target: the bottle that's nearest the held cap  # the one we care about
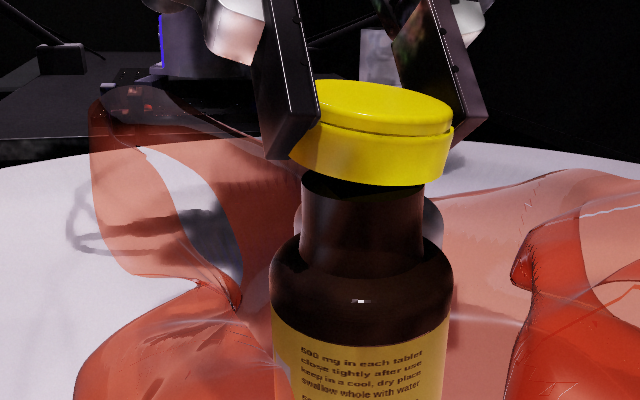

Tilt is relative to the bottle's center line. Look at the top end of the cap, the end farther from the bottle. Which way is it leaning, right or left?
Right
